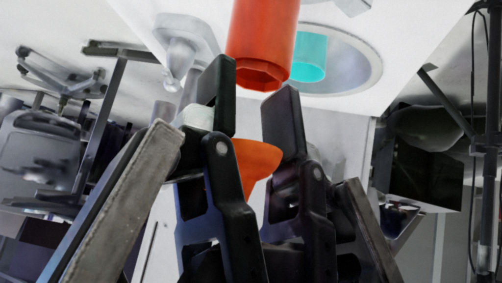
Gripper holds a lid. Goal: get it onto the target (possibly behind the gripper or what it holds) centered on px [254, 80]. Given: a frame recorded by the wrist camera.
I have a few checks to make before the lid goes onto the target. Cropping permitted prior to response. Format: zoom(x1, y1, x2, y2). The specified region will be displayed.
zoom(100, 0, 320, 220)
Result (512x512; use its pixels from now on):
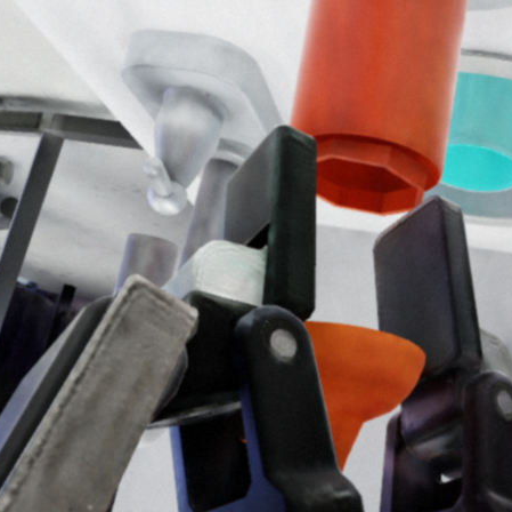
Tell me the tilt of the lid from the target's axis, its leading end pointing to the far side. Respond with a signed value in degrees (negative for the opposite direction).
6.3
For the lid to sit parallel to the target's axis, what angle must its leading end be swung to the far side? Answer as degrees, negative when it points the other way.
-6.3
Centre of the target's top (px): (358, 187)
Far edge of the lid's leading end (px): (326, 371)
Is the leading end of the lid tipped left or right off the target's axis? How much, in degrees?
Left, 5.2°
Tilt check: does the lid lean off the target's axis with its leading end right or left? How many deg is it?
Left, 5.2°
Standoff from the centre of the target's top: 37.3 mm
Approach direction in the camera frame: [0.20, -0.96, 0.20]
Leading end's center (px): (331, 348)
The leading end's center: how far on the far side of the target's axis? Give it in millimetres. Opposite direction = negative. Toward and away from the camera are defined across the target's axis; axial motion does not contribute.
-12.6
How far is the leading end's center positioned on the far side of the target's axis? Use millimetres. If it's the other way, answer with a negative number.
-12.6
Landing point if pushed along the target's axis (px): (370, 164)
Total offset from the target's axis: 12.7 mm
